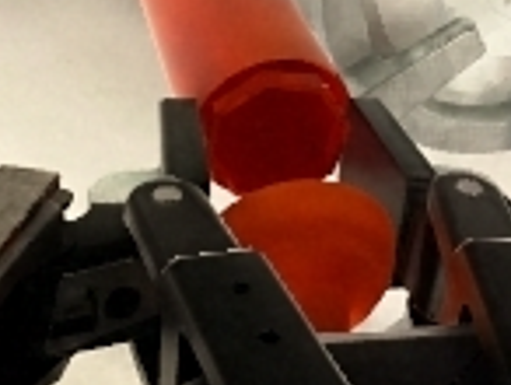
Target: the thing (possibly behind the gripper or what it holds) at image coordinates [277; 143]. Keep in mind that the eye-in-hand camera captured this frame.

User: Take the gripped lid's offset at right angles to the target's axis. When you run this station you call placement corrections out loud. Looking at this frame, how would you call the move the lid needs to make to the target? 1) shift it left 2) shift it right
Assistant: 2

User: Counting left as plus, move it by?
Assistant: -3.4 mm

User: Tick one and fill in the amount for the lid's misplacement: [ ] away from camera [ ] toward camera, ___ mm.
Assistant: Away from camera, 2.1 mm

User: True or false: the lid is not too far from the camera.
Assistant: False

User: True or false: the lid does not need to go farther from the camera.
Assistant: True

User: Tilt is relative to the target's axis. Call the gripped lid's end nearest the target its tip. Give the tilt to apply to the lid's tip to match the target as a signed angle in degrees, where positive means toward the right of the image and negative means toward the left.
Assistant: -3°
